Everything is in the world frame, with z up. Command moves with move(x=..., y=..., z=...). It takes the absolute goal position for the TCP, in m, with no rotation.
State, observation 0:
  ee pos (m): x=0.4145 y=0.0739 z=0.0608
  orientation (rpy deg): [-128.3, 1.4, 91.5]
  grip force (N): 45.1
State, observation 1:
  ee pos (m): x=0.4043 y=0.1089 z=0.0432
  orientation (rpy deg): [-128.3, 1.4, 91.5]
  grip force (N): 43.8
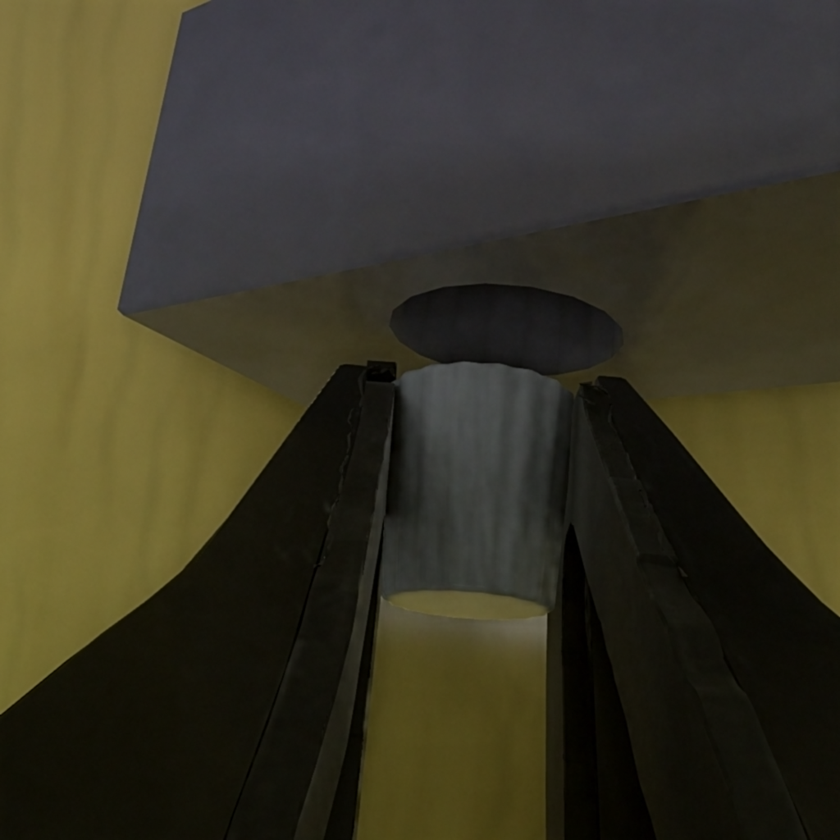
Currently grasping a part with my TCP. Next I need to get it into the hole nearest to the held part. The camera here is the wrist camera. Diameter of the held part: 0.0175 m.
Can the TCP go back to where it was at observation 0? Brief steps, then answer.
Now at x=0.4043 y=0.1089 z=0.0432
Move by x=0.0102 y=-0.0350 z=0.0176
x: 0.4043 + 0.0102 = 0.4145
y: 0.1089 - 0.0350 = 0.0739
z: 0.0432 + 0.0176 = 0.0608
=> move(x=0.4145, y=0.0739, z=0.0608)
